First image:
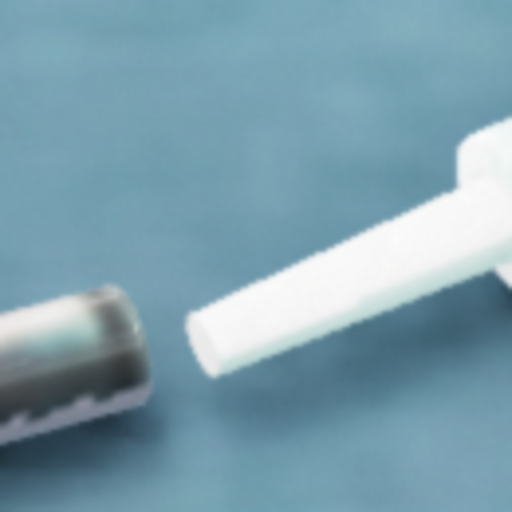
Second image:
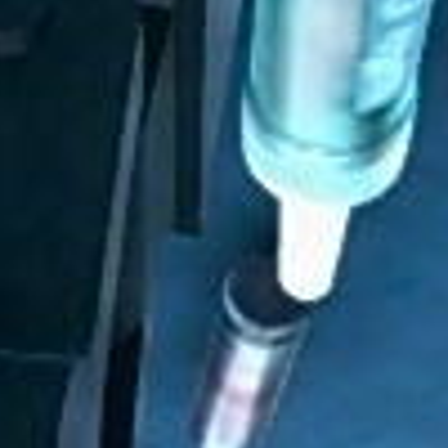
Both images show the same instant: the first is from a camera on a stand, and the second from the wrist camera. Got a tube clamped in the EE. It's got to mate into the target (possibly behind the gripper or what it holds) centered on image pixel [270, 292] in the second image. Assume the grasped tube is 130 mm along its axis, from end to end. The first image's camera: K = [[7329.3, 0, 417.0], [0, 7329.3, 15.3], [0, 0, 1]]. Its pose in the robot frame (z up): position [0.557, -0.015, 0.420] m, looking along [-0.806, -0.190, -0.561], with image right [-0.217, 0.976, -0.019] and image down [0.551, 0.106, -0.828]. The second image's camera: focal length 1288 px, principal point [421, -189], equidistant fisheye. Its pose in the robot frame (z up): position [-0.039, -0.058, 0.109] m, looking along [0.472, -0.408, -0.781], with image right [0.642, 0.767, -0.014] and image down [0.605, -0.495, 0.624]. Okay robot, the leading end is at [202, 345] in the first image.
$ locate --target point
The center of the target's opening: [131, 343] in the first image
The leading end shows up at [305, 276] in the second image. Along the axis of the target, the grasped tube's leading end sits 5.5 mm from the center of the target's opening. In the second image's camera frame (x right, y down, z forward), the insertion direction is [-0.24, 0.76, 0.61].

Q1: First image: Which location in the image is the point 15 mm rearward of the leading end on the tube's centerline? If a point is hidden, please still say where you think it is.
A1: [349, 283]
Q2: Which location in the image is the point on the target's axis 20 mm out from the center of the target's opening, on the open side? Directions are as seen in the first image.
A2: [338, 286]
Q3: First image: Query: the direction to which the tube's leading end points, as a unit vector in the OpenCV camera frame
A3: [-0.86, 0.36, -0.36]
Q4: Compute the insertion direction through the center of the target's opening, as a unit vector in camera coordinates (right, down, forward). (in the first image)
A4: [-0.92, 0.24, -0.32]
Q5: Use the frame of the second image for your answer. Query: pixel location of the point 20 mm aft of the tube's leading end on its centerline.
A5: [316, 194]
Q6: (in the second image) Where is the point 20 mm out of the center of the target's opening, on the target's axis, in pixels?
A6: [298, 204]
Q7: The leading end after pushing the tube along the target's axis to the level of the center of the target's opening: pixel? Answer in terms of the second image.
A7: [297, 298]
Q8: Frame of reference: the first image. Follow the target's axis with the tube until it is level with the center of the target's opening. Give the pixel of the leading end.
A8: [145, 361]
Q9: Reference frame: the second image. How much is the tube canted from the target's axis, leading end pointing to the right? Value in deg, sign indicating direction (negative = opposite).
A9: 5
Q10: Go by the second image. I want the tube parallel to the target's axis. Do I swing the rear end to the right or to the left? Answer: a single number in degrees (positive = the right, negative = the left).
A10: 5
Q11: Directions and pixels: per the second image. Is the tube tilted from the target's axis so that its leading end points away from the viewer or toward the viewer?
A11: Away
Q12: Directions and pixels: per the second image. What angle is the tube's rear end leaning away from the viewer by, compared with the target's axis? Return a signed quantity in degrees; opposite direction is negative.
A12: -6
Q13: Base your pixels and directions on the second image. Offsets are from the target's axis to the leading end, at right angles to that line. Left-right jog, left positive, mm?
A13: 3.4 mm
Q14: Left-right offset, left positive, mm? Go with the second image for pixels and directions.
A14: -3.4 mm
